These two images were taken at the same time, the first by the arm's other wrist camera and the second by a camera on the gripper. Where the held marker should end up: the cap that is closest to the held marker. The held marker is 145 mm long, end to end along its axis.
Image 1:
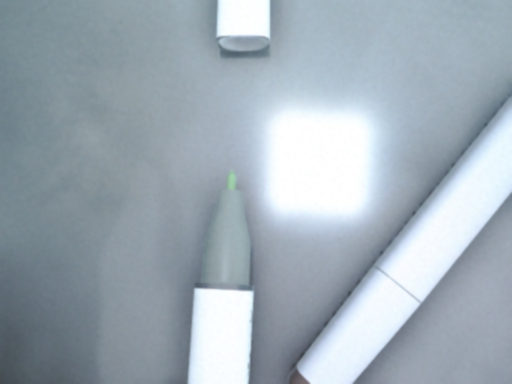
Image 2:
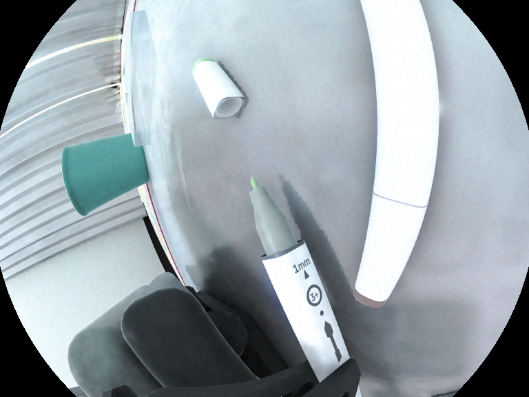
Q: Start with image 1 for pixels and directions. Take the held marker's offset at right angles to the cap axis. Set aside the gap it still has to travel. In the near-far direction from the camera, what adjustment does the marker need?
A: Move it farther from the camera.
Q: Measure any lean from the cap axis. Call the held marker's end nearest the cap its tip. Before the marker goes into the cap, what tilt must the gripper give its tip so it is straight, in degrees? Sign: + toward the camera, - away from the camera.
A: +6°
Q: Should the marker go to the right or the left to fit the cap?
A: It should go to the right.
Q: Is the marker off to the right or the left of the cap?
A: It's off to the left.
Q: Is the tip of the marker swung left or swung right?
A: It's swung right.
